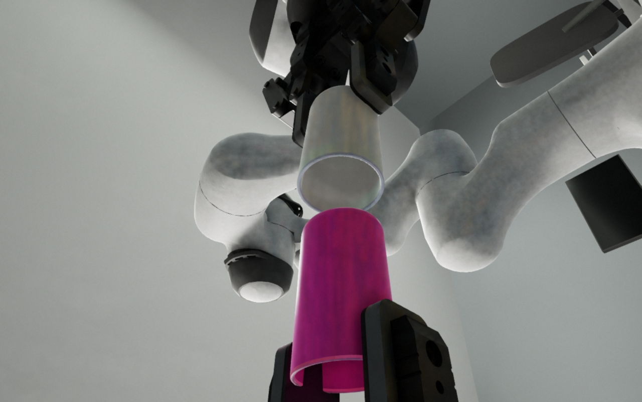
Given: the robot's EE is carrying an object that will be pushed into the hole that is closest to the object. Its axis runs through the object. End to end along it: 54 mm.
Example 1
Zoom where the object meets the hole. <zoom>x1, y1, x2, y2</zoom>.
<zoom>180, 72, 510, 402</zoom>
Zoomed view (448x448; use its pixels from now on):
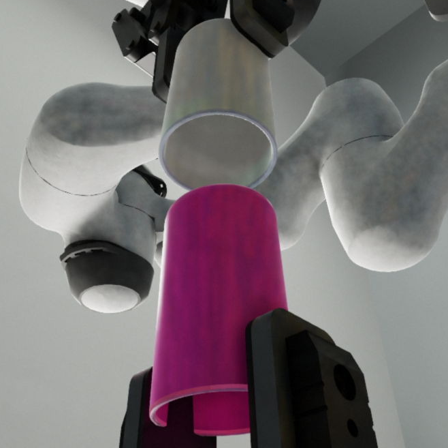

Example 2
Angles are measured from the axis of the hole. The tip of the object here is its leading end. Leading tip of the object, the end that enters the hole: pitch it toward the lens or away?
Away

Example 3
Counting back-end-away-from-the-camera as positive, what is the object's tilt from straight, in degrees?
5 degrees

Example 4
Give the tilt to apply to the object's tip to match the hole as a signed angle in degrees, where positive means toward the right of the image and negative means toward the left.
+3°

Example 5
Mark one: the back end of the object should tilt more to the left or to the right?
left

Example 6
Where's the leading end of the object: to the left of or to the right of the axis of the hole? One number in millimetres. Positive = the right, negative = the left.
0

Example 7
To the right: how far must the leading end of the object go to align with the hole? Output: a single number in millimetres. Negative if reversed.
0
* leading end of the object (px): (219, 210)
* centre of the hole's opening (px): (217, 157)
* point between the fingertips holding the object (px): (229, 383)
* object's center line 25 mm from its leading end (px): (226, 293)
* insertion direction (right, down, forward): [0.03, -0.72, 0.70]
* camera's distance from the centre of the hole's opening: 17.2 cm
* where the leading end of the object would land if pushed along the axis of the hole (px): (219, 153)
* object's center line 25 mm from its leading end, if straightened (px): (220, 289)
